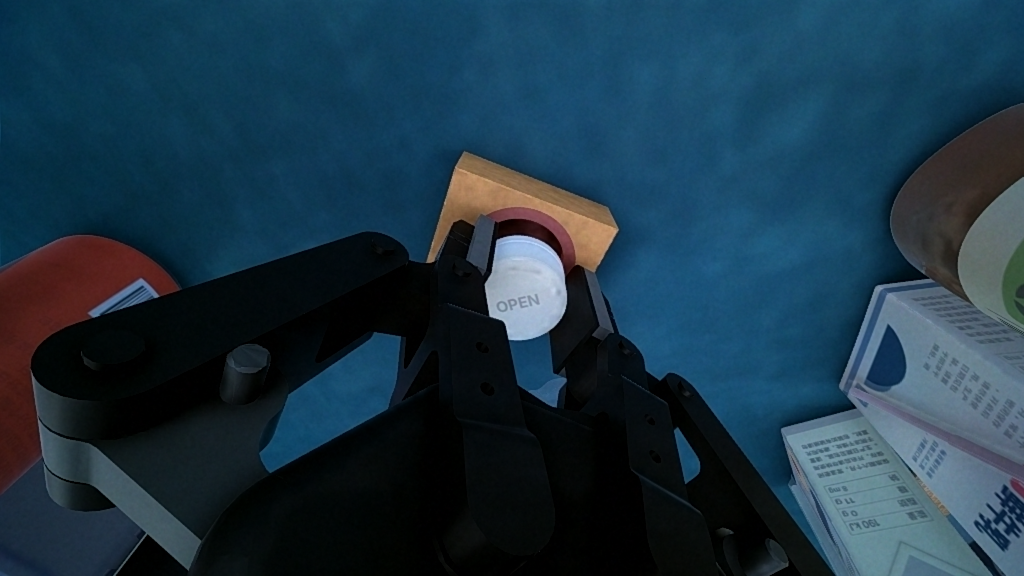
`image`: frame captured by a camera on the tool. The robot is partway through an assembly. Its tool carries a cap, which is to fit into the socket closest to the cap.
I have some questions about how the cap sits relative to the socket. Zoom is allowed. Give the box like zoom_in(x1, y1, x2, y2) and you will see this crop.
zoom_in(410, 150, 600, 340)
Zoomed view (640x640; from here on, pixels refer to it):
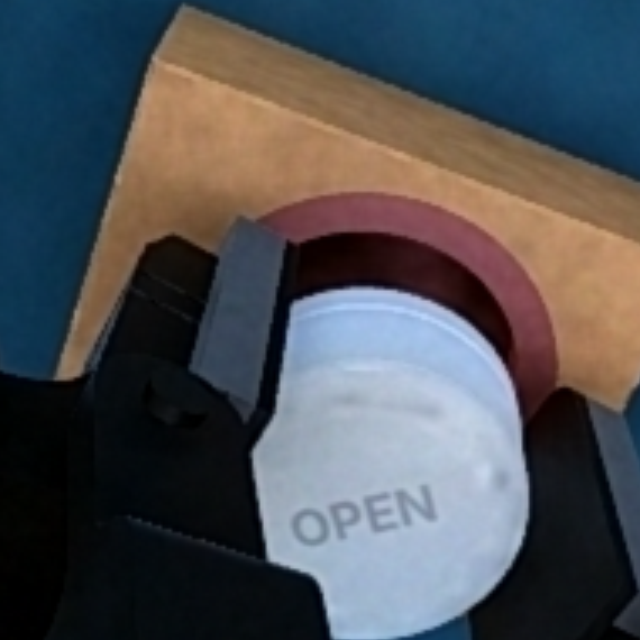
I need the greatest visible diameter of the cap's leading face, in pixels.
309
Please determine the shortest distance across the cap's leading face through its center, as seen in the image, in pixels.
268
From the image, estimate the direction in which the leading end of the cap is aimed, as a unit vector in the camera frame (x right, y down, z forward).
[0.02, -0.52, 0.86]
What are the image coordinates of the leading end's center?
x=363, y=429
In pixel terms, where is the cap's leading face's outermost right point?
x=517, y=434
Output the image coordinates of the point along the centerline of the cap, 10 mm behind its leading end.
x=363, y=478
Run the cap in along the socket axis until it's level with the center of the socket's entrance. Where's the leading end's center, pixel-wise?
x=364, y=402
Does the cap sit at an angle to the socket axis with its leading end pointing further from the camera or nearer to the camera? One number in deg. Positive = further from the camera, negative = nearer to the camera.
1
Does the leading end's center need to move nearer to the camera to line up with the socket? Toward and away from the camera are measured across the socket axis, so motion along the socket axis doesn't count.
Yes
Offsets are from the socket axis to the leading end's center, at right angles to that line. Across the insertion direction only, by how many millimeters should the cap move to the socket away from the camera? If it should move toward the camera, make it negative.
-3 mm
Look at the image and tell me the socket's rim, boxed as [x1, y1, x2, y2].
[207, 231, 517, 507]
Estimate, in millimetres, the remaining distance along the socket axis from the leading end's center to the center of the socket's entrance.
6 mm
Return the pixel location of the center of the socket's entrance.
x=362, y=378
